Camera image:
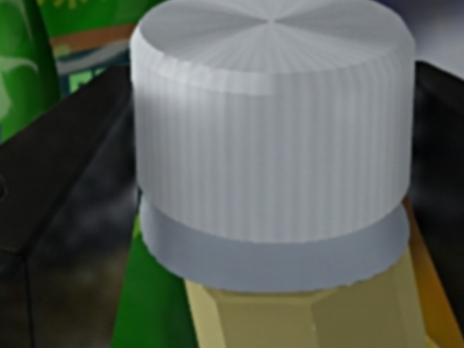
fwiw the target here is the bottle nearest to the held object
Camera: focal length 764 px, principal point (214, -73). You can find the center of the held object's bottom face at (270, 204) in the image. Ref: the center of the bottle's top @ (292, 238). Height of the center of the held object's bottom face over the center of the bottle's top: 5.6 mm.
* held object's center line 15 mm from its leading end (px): (271, 102)
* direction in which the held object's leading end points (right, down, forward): [0.01, 0.98, 0.21]
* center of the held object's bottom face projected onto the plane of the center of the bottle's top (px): (278, 242)
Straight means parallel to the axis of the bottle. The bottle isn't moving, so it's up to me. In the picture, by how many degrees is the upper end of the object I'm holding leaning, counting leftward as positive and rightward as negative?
-11°
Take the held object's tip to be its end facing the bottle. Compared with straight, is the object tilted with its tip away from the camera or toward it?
It's tilted with its tip away from the camera.
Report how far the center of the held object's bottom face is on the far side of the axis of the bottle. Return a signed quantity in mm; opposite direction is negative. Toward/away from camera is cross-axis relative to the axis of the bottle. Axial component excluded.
0
